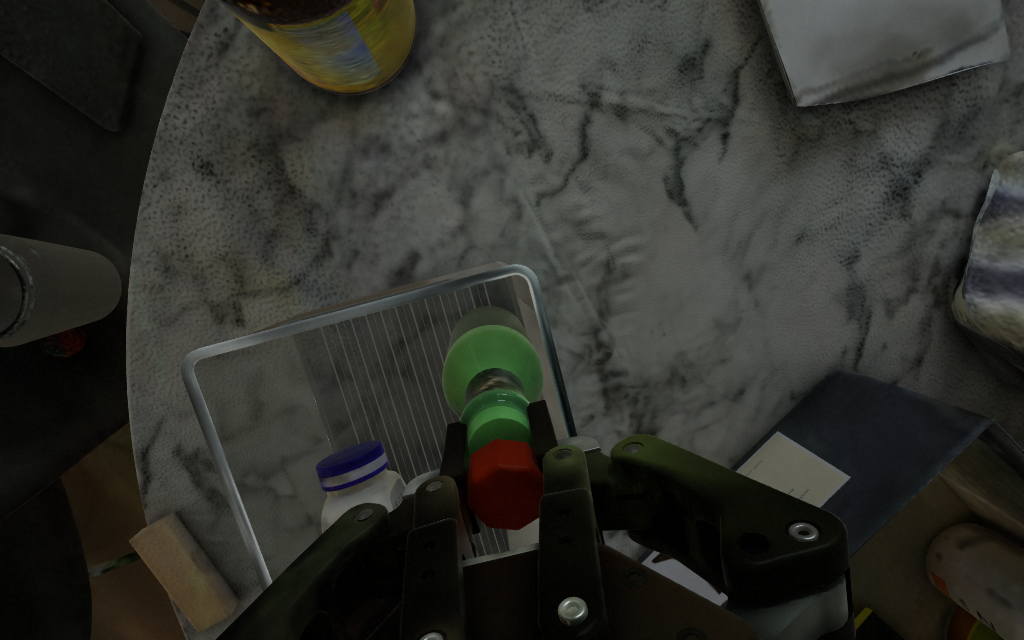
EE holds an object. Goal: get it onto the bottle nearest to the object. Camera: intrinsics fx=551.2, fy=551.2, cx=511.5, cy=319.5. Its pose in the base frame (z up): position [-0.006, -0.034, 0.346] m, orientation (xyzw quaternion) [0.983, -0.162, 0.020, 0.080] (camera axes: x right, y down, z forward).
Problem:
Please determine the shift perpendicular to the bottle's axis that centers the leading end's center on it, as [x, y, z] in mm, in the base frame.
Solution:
[0.8, 4.3, 0.0]
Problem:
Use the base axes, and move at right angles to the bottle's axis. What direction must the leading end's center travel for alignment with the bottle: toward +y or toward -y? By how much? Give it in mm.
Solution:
4 mm +y
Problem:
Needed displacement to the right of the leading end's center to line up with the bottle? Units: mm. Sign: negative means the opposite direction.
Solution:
0
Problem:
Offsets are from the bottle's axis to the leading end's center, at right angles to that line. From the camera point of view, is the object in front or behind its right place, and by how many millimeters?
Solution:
Behind, 4 mm
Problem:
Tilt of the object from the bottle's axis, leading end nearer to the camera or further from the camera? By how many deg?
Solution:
12° nearer
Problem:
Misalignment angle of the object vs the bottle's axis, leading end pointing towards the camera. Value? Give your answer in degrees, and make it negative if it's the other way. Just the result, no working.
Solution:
+12
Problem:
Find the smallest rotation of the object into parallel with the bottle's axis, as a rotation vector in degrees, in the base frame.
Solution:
[-12, 3, 0]
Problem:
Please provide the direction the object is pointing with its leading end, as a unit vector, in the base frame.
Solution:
[0.05, 0.20, -0.98]
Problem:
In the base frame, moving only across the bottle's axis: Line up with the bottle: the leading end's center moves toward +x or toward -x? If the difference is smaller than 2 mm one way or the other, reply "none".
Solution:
none
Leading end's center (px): (505, 471)
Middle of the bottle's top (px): (502, 450)
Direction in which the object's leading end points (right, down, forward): [-0.08, -0.35, 0.93]
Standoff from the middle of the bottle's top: 6 mm
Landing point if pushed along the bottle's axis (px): (504, 463)
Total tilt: 12°
